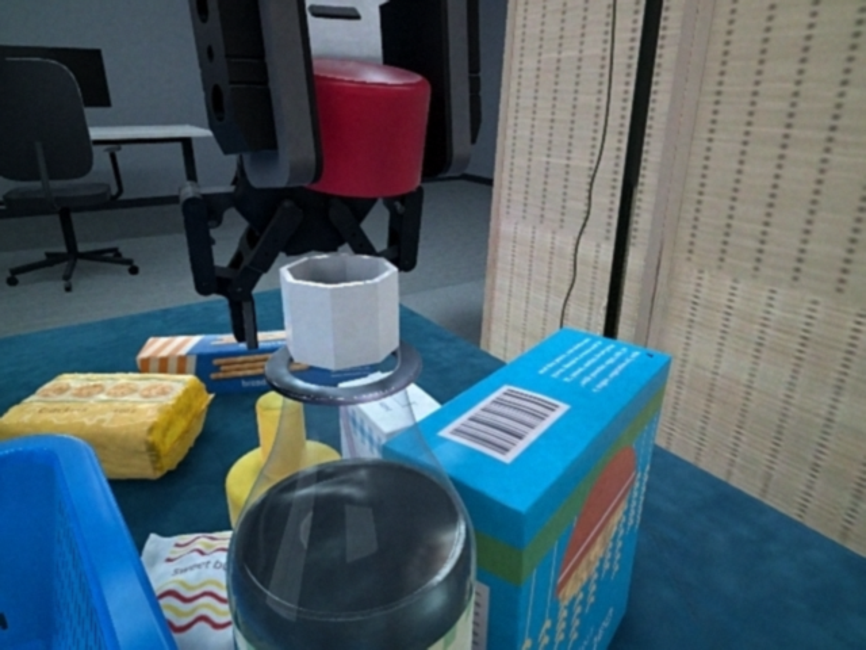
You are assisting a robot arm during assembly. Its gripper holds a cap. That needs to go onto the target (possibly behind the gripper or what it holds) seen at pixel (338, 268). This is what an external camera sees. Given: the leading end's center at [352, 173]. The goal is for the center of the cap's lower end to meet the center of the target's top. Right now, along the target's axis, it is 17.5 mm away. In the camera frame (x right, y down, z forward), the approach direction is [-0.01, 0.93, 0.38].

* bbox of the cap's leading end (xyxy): [281, 153, 420, 197]
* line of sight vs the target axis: 73.5 degrees
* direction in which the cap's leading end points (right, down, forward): [-0.12, 0.85, 0.51]
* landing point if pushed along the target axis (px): [355, 252]
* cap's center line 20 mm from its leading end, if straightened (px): [348, 72]
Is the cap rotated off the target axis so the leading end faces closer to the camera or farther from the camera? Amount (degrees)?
farther, 9.8 degrees
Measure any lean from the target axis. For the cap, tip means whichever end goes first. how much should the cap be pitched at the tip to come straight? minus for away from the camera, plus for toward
+9.8°
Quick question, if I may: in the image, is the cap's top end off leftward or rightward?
It is off 5.3° rightward.
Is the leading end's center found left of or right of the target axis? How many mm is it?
right, 4 mm
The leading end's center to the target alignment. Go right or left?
left
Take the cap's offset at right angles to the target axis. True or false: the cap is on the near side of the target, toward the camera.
False
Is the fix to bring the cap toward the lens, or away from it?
Toward the lens, 13 mm.
